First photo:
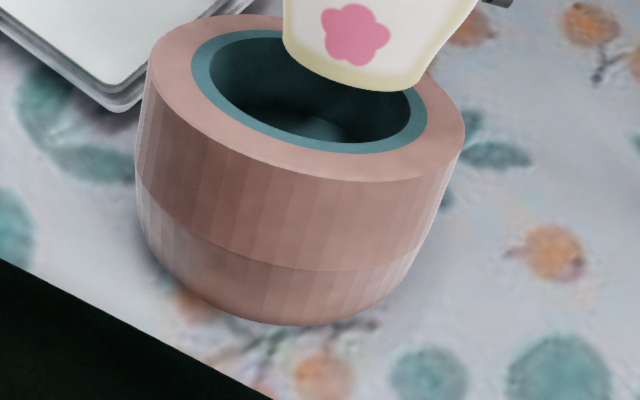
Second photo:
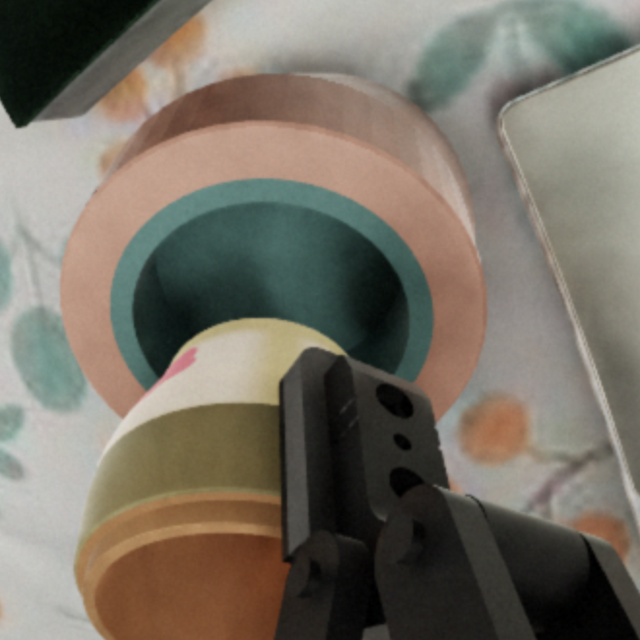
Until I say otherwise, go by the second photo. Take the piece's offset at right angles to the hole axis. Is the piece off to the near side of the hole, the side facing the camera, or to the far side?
far

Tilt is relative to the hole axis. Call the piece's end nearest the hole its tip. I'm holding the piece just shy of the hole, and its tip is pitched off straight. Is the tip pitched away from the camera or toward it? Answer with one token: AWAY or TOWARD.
TOWARD

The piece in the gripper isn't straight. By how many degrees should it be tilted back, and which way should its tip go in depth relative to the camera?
2°, tip away from the camera

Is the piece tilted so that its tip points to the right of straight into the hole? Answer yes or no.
no

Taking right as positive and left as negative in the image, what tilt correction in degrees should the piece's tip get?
2°

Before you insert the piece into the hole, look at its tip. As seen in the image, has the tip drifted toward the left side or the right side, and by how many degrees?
The left side, 2 degrees
